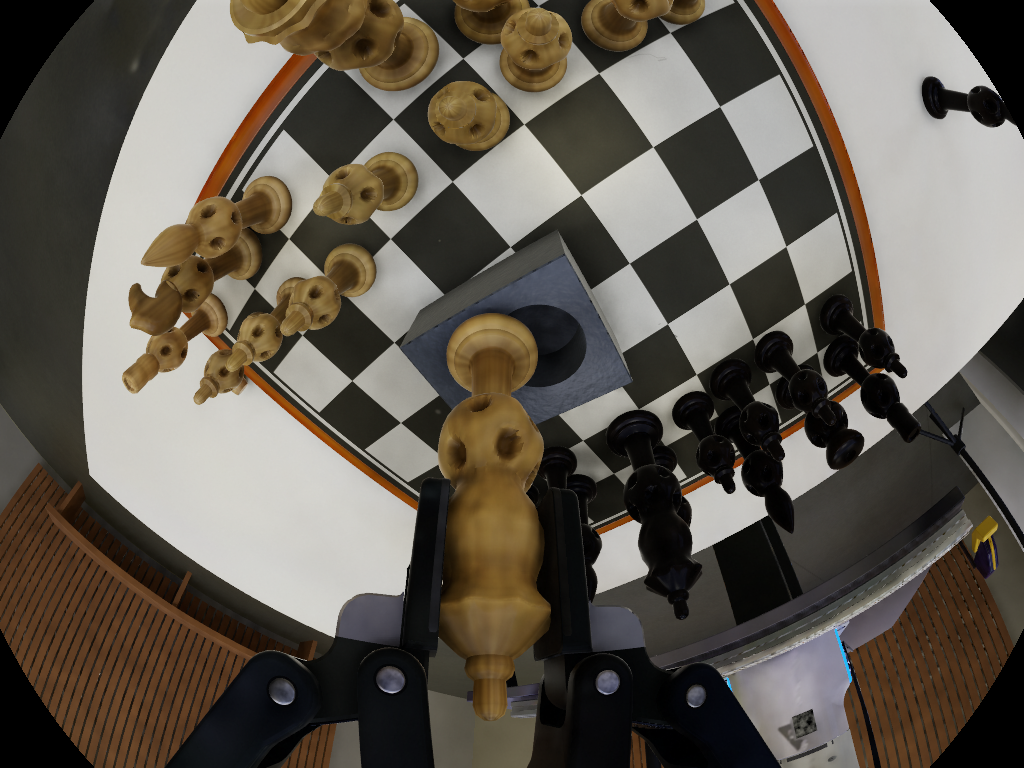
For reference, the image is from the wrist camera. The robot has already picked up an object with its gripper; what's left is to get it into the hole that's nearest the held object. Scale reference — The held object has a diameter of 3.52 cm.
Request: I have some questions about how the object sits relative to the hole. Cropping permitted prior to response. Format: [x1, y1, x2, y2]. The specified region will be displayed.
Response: [200, 210, 630, 640]
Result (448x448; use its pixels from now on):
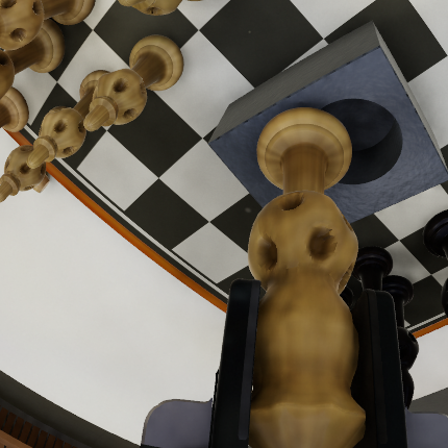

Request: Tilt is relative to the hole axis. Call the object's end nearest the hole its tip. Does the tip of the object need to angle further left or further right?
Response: Further right

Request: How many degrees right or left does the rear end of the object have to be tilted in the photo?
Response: 4° left.

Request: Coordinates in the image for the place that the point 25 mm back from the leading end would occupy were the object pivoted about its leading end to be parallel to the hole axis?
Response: (298, 188)

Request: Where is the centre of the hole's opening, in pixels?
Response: (353, 144)

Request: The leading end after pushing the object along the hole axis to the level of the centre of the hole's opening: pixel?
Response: (305, 142)

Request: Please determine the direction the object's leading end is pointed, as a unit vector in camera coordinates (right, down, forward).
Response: [-0.04, -0.58, 0.82]

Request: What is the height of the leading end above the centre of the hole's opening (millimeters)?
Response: 4.7

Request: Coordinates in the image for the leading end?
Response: (304, 148)

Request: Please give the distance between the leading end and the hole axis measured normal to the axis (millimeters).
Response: 18.3
